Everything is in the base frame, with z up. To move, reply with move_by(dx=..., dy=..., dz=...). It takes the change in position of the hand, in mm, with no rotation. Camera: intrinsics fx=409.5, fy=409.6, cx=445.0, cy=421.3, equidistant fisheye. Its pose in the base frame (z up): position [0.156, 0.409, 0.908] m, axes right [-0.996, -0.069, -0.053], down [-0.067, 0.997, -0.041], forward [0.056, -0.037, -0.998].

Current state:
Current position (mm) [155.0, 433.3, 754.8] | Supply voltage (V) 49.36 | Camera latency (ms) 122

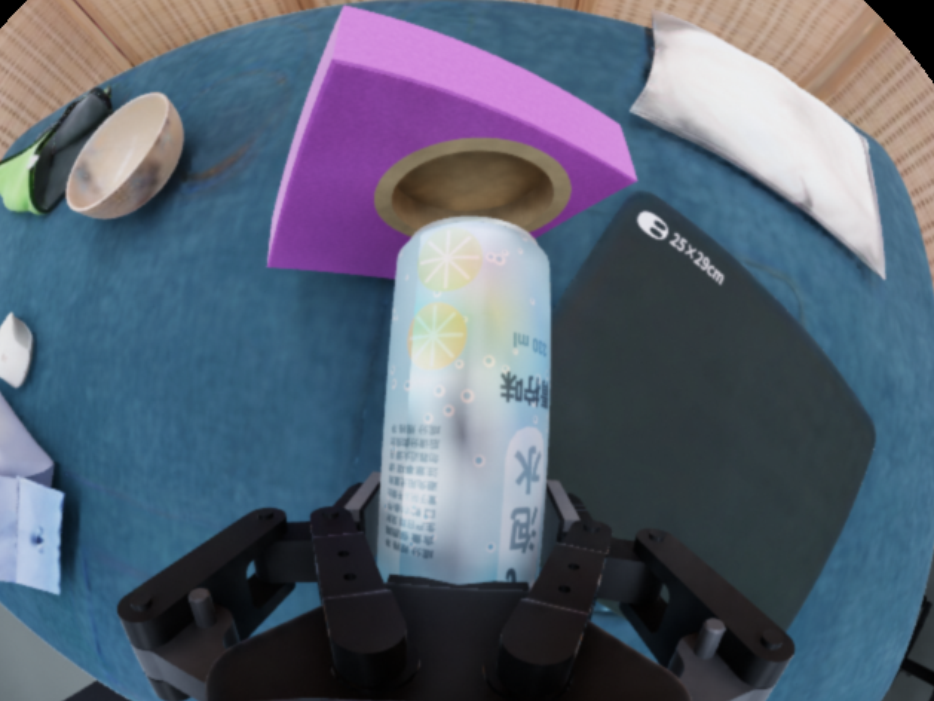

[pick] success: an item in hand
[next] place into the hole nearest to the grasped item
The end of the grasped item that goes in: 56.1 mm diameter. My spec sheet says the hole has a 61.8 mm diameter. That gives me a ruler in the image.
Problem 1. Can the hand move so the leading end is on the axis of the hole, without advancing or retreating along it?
move_by(dx=-0.9, dy=-0.1, dz=4.5)

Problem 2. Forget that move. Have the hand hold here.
move_by(dx=0.0, dy=0.0, dz=0.0)
